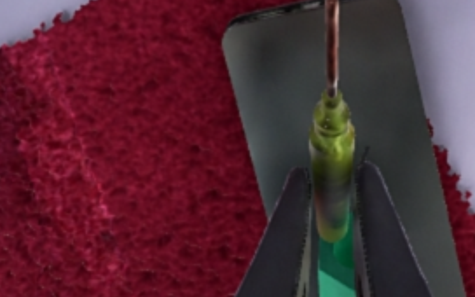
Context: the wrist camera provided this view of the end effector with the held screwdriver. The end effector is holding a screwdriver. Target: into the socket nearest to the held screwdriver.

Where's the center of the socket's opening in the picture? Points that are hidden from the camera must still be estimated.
[353, 248]
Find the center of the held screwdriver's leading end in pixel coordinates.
[332, 226]
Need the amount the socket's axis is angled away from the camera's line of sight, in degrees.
31
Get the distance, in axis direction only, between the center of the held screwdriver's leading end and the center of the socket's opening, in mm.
6
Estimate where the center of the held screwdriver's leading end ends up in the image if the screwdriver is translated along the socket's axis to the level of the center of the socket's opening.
[332, 240]
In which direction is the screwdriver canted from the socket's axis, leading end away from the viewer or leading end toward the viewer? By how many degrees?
14° away
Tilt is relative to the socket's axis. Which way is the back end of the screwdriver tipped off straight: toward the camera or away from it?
The back end is tipped toward the camera.
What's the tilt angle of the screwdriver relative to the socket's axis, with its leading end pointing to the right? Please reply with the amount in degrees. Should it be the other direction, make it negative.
-1
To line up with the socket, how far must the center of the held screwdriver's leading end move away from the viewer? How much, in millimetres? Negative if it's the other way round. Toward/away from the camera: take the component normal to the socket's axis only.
-2
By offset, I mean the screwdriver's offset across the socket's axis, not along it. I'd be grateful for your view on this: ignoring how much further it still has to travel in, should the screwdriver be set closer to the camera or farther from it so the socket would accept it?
closer
